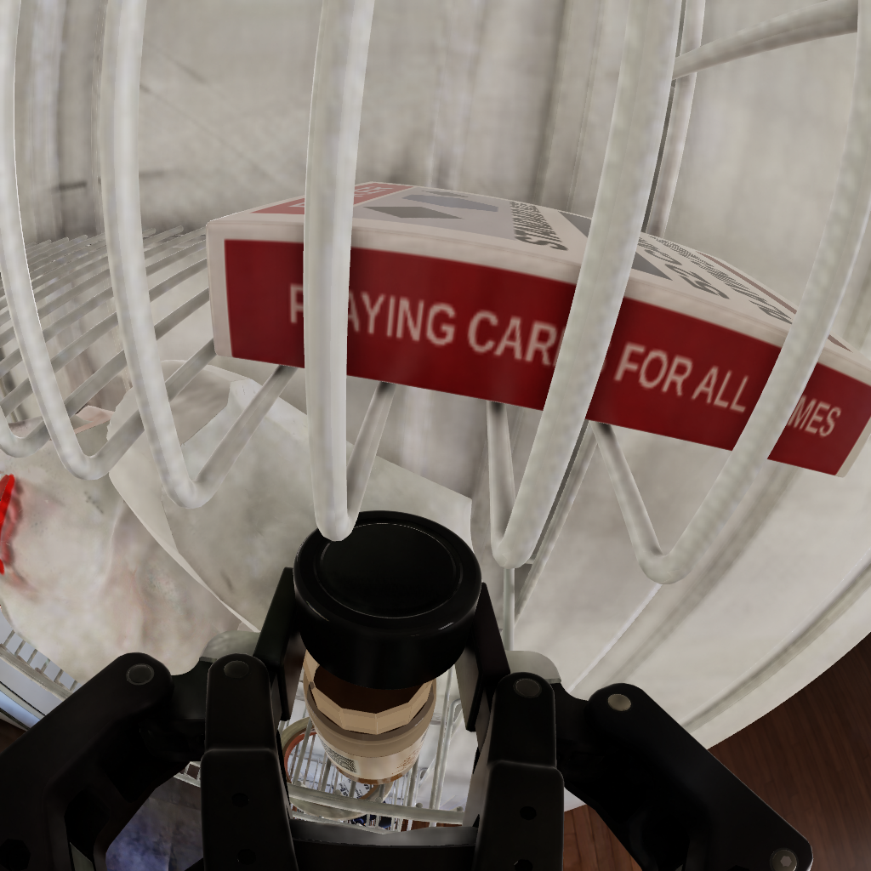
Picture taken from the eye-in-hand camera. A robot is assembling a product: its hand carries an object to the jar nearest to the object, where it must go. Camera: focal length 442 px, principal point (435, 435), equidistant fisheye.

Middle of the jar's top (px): (369, 656)
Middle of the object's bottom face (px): (384, 619)
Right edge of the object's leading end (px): (467, 621)
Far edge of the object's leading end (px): (384, 564)
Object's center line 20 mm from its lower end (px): (388, 563)
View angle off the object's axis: 41°
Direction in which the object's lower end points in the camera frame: [-0.12, 0.90, 0.41]
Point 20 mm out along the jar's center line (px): (368, 621)
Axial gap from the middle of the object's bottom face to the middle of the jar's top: 15.9 mm
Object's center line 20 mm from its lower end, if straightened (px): (386, 574)
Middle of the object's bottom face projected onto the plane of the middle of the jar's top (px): (382, 647)

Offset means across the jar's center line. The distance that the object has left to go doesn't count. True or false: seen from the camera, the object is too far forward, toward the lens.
False

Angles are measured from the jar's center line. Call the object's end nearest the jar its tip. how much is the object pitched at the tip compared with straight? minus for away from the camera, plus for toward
+10°

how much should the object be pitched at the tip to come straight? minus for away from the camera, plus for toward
-10°
